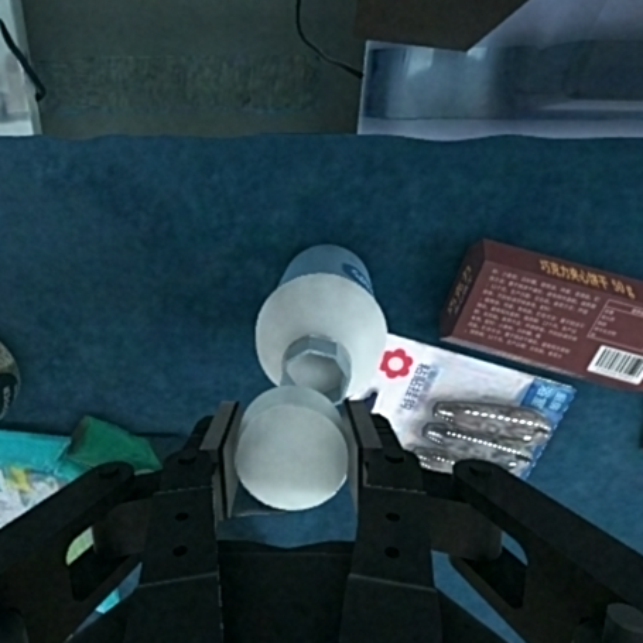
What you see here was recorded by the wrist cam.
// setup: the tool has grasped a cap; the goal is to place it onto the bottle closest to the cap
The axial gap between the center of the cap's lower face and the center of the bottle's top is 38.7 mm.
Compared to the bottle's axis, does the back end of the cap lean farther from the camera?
No
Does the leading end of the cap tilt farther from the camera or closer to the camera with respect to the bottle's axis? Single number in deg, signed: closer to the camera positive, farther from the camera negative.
-11
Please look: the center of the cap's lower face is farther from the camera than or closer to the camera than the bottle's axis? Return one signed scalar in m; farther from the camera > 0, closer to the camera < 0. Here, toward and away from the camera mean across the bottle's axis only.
0.0009
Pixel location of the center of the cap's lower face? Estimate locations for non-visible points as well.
(291, 435)
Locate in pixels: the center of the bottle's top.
(314, 382)
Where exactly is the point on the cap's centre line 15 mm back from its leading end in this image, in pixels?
(292, 456)
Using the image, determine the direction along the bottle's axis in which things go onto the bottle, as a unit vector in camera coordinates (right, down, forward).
[0.15, -0.36, 0.92]
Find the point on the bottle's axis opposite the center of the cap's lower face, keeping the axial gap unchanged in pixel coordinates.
(308, 435)
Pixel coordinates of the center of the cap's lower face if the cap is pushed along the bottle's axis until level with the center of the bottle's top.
(301, 381)
